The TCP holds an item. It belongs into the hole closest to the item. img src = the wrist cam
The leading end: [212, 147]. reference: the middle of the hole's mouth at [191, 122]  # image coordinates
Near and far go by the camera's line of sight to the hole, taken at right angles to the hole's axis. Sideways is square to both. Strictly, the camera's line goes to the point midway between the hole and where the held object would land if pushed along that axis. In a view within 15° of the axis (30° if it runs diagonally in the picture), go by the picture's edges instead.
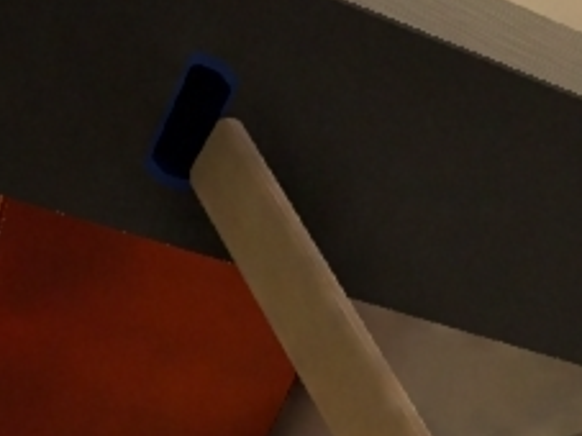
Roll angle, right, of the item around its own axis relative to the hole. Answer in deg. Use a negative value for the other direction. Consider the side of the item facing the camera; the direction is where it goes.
-2
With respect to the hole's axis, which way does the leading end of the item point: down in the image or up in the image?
Up
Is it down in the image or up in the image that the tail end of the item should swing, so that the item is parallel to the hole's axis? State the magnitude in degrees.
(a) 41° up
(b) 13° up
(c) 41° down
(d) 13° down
b
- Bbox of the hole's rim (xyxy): [152, 64, 229, 179]
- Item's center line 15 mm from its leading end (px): [293, 287]
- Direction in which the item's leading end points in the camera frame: [-0.39, -0.68, 0.61]
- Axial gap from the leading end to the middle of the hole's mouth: 3.1 mm
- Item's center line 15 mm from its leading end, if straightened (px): [327, 243]
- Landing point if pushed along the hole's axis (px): [190, 128]
